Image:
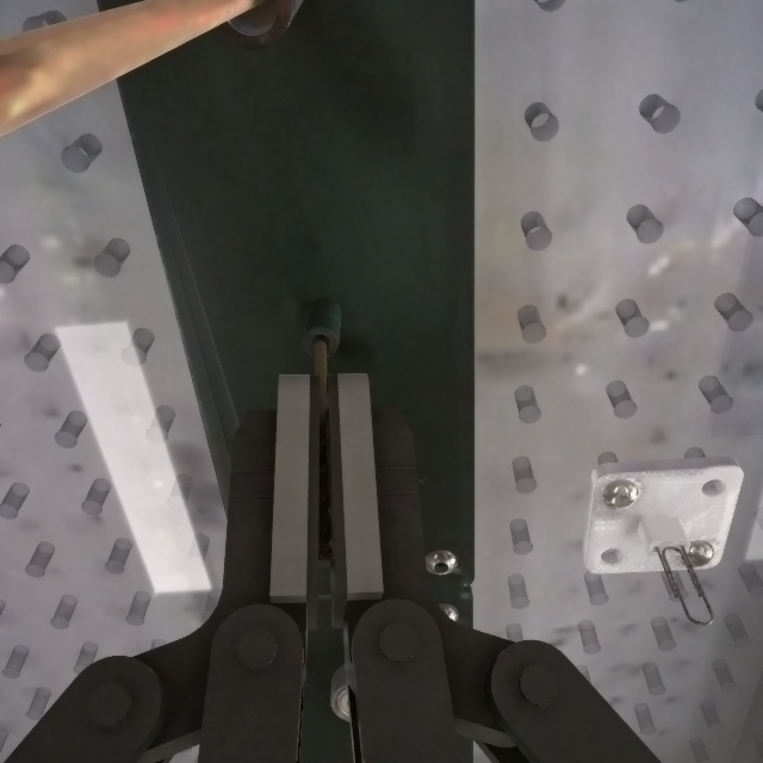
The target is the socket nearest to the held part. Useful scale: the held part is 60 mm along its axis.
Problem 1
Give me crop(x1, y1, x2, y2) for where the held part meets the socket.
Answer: crop(240, 280, 370, 410)
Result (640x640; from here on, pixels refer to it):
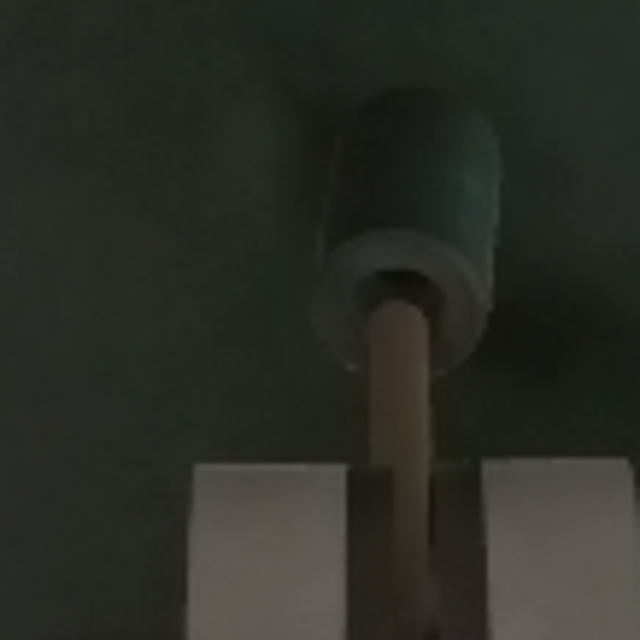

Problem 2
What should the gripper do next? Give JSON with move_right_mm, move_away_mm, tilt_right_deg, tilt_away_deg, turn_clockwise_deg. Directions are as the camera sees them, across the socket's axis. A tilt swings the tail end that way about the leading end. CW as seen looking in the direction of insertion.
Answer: {"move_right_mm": 0.0, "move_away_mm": 1.6, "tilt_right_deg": -5, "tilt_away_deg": 0, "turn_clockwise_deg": 0}

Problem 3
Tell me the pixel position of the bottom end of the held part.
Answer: [397, 322]

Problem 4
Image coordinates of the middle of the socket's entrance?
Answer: [397, 311]

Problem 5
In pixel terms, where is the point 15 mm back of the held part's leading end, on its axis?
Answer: [402, 518]

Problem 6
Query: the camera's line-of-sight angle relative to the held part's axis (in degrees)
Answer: 32

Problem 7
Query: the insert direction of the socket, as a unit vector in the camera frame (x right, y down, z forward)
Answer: [0.00, -0.56, 0.83]

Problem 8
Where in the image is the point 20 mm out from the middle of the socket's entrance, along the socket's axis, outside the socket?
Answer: [364, 569]

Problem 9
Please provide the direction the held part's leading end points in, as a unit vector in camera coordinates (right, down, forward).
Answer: [-0.08, -0.57, 0.82]

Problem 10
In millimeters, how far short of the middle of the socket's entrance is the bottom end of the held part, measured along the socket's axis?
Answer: 4 mm

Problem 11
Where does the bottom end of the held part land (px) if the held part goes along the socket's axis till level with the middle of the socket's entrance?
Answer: [402, 281]

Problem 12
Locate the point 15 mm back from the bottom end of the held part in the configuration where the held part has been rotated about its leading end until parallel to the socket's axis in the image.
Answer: [372, 516]
